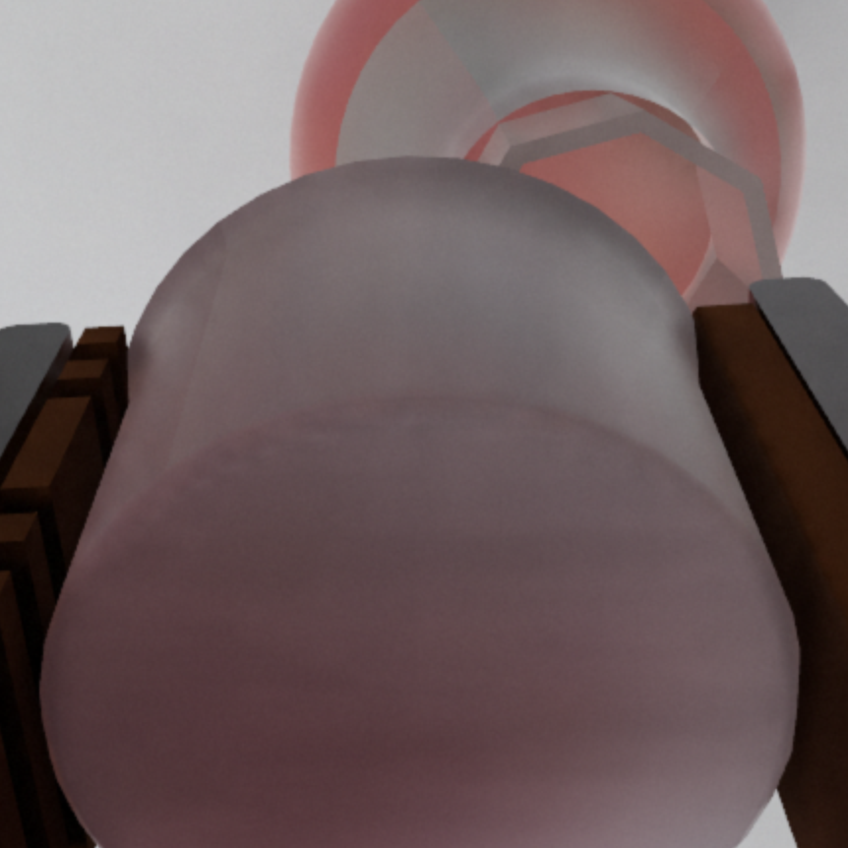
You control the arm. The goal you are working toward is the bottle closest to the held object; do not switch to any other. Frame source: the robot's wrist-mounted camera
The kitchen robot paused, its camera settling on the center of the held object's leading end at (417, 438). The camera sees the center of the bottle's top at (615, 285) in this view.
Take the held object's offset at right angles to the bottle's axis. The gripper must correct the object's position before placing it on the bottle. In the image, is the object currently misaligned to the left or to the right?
To the left
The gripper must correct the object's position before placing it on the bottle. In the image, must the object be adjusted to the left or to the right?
To the right
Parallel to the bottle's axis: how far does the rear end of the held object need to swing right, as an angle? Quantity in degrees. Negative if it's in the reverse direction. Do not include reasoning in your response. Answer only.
-2
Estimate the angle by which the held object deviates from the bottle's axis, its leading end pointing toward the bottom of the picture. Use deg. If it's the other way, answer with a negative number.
-13
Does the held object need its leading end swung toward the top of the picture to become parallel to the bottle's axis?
no
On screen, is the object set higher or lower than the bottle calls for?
lower
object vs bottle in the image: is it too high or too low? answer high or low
low
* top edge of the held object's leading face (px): (417, 155)
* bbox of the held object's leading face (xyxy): [119, 155, 713, 672]
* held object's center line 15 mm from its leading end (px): (421, 617)
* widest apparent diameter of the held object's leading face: 595 px
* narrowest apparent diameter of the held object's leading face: 514 px
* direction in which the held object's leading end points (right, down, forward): [-0.02, -0.44, 0.90]
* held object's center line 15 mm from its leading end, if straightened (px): (411, 547)
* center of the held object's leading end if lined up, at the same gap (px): (673, 377)
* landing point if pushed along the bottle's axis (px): (423, 332)
